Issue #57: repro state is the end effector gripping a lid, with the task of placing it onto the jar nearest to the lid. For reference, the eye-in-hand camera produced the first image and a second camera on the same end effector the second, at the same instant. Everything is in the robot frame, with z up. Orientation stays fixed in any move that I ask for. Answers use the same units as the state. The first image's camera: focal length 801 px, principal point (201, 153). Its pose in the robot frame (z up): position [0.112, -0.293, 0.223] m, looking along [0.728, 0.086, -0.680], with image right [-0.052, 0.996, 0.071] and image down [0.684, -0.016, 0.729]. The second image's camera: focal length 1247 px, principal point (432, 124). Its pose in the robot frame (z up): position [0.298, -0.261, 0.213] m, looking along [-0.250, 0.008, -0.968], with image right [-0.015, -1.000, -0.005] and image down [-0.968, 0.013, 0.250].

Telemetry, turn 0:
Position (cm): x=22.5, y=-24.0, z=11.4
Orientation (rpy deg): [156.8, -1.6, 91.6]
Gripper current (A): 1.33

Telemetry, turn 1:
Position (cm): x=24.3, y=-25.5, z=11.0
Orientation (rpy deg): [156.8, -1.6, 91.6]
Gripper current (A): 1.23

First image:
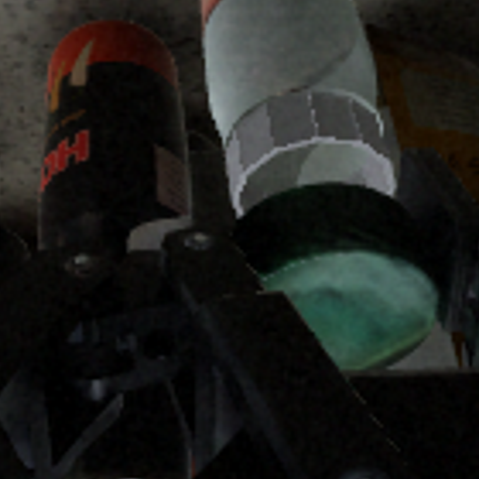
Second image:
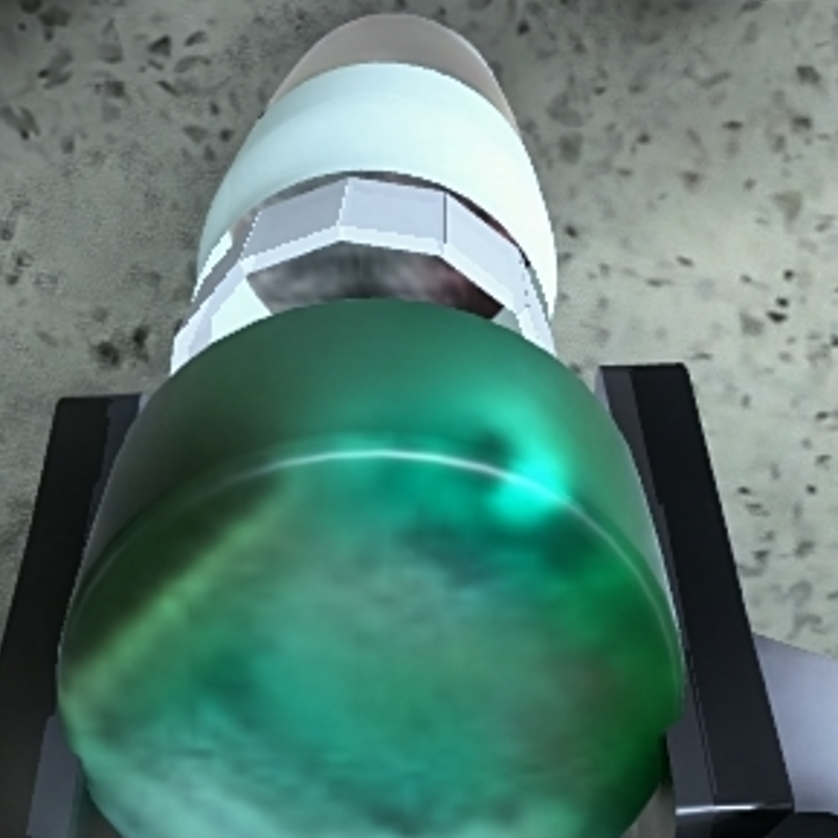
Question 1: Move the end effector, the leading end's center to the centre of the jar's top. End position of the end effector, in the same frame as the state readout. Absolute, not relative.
x=24.4, y=-25.3, z=9.3
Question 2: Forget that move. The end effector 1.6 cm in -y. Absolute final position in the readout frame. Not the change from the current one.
x=24.3, y=-27.1, z=11.0
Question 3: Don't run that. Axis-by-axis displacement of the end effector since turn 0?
x=1.8, y=-1.5, z=-0.4
